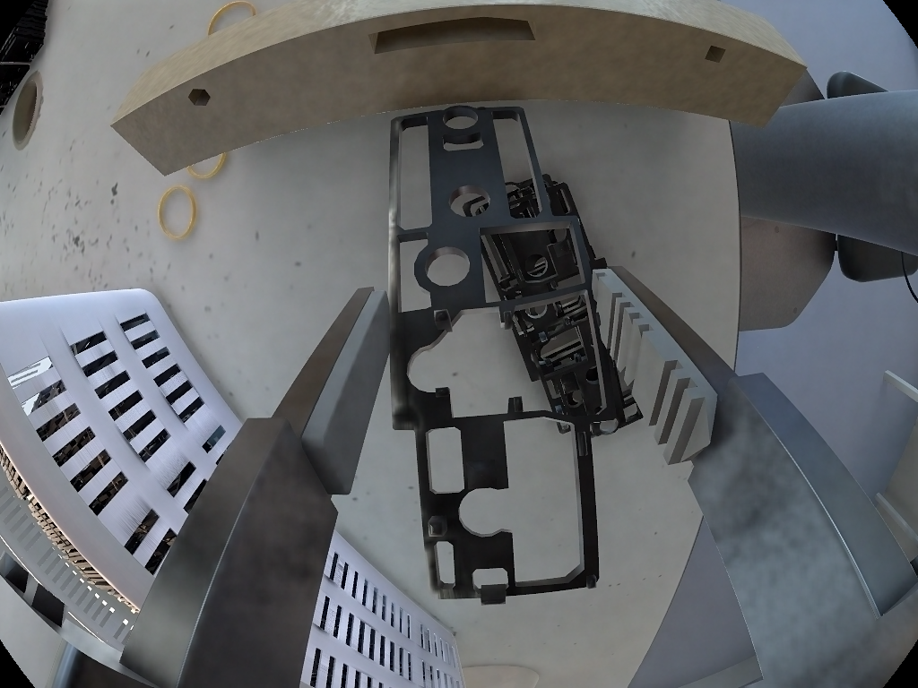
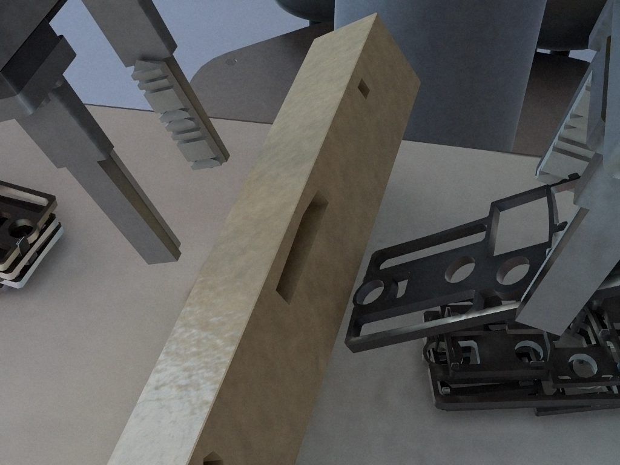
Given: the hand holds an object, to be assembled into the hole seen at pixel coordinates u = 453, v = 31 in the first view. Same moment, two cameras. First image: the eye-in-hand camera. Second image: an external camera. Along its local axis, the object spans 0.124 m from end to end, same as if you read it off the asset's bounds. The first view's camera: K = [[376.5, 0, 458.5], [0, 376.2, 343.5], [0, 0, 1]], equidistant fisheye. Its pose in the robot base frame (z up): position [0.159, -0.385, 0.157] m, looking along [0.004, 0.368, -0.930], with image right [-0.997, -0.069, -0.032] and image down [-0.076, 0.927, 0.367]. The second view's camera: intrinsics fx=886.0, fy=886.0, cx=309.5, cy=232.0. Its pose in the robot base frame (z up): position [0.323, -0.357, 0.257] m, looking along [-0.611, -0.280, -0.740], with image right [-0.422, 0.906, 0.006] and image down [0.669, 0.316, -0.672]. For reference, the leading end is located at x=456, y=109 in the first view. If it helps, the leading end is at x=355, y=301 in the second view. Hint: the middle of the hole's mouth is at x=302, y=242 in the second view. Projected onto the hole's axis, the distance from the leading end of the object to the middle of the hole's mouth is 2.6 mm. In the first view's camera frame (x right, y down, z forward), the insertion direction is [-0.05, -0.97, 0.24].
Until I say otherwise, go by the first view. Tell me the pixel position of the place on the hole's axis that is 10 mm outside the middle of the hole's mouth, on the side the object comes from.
x=454, y=50

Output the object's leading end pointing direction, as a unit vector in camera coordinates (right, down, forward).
[-0.08, -0.96, 0.27]

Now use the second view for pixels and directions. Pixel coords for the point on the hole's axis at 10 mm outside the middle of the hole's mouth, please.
x=330, y=235

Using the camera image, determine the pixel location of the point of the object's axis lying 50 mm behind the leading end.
x=503, y=263

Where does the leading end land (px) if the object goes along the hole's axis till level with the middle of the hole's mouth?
x=348, y=303

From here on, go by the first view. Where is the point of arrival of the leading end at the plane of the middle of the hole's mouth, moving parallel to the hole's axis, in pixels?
x=455, y=104

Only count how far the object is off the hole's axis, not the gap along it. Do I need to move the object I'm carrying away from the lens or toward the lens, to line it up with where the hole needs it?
I need to move it toward the lens.

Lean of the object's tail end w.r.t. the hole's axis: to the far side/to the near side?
Near side

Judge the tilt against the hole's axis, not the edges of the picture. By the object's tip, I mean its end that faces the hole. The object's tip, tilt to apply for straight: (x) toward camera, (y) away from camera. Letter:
x
